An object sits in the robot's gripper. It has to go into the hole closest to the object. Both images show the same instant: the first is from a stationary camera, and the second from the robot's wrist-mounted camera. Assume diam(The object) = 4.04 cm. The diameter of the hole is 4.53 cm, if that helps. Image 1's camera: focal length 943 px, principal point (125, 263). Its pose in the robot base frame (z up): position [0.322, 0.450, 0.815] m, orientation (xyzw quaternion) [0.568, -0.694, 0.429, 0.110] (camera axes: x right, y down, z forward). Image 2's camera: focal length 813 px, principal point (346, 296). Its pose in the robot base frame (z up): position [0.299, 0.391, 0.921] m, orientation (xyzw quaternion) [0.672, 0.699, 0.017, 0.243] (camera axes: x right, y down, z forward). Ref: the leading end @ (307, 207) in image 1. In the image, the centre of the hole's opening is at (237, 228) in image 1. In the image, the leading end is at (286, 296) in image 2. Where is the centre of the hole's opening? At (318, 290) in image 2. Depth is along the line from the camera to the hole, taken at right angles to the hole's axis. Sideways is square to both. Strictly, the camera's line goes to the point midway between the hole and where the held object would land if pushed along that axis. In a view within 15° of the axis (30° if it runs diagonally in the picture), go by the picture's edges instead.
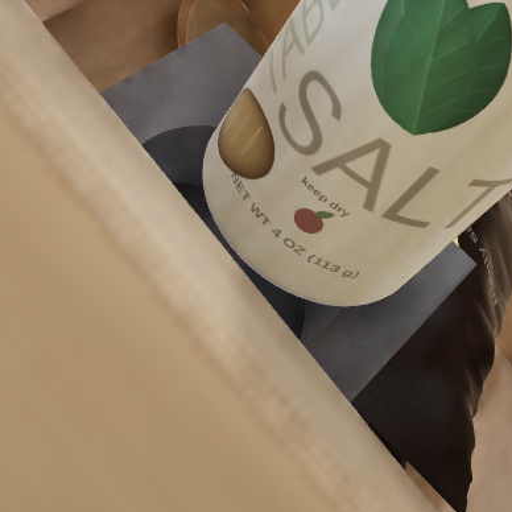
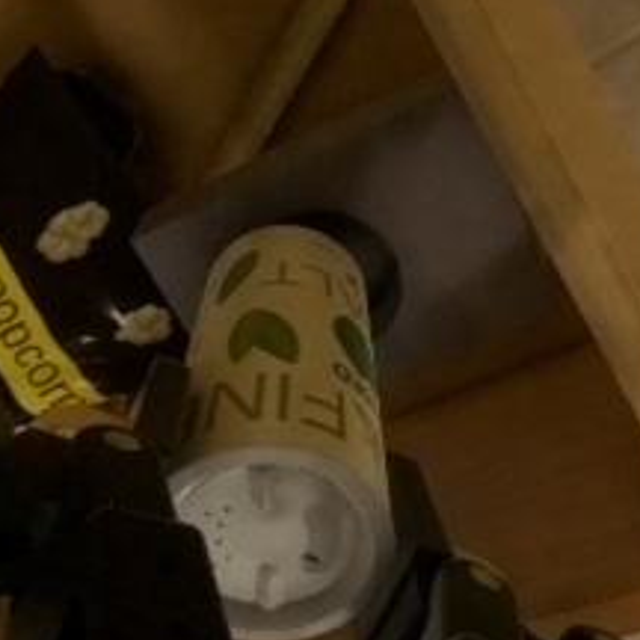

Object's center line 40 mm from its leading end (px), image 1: (449, 42)
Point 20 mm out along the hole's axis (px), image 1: (290, 161)
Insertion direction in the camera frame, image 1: [-0.32, 0.50, 0.80]
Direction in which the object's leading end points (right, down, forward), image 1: [-0.33, 0.52, 0.79]
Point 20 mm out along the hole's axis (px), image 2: (319, 324)
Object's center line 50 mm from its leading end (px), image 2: (277, 404)
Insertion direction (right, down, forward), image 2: [-0.05, -0.43, 0.90]
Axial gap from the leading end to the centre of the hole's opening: 9.2 mm
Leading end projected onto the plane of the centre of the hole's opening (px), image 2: (287, 281)
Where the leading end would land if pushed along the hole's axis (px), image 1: (282, 235)

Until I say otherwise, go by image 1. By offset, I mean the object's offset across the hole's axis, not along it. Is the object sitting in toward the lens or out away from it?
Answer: out

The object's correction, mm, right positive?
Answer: -6.8 mm

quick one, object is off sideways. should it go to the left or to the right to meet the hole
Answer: to the left

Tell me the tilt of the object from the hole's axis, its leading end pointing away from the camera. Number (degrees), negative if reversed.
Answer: -1

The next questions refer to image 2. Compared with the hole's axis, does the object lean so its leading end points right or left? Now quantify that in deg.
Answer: Right, 1 deg
